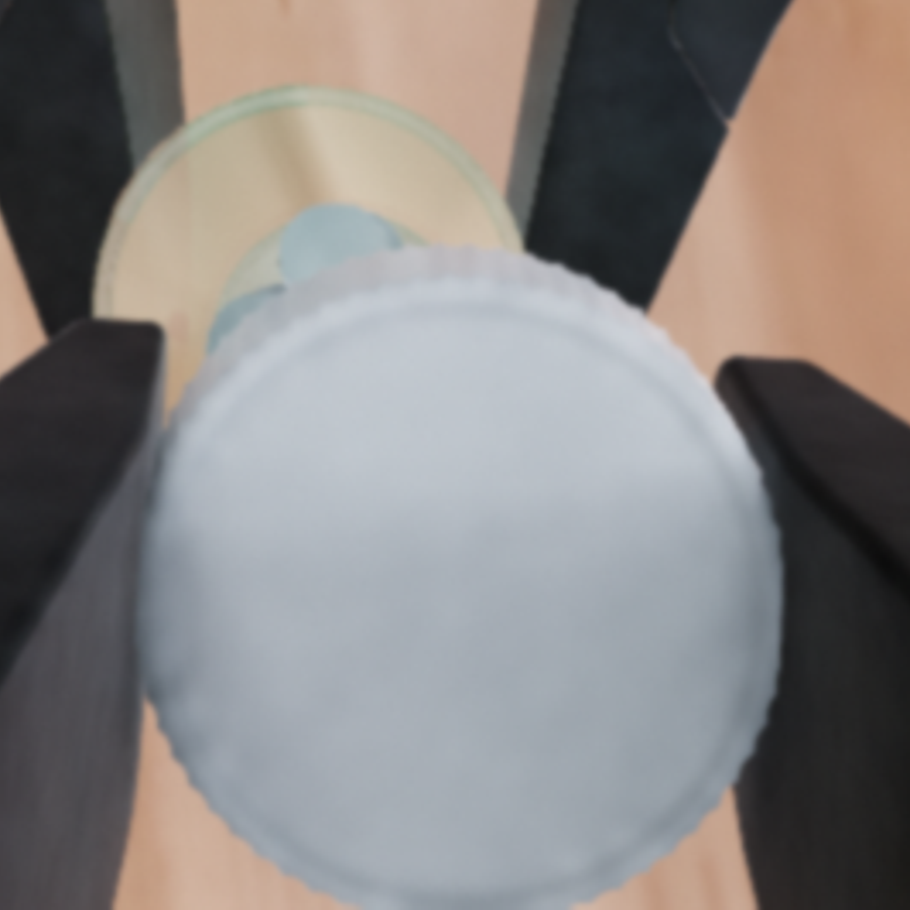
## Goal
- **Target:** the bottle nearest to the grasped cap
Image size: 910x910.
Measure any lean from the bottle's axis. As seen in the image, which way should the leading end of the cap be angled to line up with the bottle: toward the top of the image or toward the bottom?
bottom

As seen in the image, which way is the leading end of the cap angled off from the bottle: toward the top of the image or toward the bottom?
top

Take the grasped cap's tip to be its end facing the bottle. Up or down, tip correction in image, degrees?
Down 16.1°

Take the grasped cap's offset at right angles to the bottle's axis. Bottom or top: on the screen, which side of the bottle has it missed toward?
bottom

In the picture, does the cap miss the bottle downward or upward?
It misses downward in the picture.

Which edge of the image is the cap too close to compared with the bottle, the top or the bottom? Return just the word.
bottom

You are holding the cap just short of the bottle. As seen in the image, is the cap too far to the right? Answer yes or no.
Yes
